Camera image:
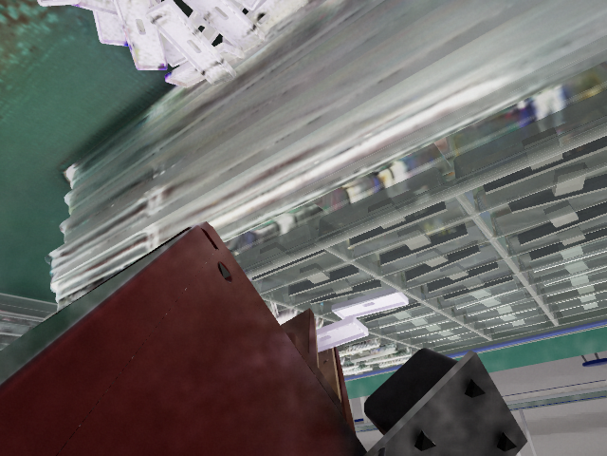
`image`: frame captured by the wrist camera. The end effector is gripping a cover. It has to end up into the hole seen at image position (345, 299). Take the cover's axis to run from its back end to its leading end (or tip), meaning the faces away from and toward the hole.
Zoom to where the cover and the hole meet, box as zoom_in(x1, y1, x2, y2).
zoom_in(180, 200, 410, 430)
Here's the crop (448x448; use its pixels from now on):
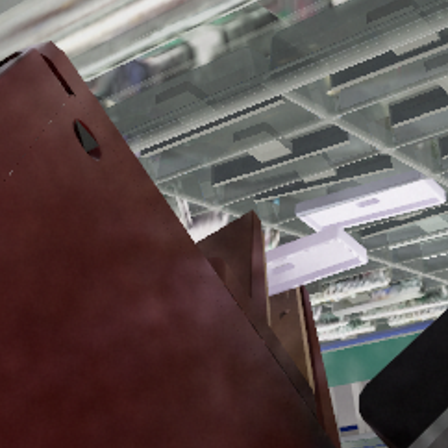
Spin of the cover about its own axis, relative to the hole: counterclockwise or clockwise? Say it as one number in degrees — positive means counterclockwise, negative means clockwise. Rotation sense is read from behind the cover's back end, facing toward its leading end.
1
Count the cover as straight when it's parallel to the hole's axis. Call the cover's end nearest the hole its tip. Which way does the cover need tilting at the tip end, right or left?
Left
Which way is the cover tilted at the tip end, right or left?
Right
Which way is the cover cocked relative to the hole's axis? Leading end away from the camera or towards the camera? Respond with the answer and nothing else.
Away
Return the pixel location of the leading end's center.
(281, 262)
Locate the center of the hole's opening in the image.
(322, 192)
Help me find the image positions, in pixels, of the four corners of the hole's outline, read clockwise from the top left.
(221, 207), (383, 153), (426, 176), (272, 224)
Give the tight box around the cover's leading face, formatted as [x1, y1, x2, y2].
[198, 223, 368, 296]
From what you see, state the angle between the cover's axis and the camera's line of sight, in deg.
60
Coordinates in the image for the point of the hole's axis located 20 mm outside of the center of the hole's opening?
(337, 282)
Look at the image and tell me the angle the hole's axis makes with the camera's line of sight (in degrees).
72
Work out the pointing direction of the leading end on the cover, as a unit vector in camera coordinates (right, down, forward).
[0.03, -0.71, 0.71]
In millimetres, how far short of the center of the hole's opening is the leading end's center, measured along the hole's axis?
14.4 mm
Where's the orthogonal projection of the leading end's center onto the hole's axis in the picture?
(333, 256)
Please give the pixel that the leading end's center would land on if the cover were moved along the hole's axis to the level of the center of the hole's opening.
(272, 198)
